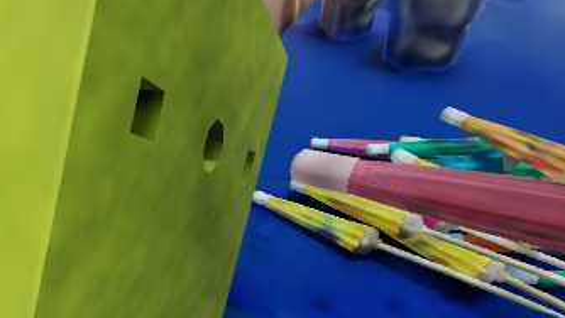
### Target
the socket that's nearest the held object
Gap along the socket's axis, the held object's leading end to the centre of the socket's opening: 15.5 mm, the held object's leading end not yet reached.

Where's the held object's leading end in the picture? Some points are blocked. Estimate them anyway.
(294, 165)

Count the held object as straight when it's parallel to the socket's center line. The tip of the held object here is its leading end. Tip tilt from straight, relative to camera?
12.3° away from the camera.

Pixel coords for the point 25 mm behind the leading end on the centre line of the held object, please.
(519, 210)

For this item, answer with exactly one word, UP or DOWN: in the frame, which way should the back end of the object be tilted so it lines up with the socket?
UP

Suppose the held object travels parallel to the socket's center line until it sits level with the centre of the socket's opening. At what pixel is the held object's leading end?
(196, 148)

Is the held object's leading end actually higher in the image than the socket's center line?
no

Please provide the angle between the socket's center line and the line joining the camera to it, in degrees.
70.8°

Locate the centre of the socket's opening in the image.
(213, 146)

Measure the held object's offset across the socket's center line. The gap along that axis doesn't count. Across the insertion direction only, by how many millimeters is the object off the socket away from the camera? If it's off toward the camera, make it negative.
-8 mm

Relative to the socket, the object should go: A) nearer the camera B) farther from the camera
B
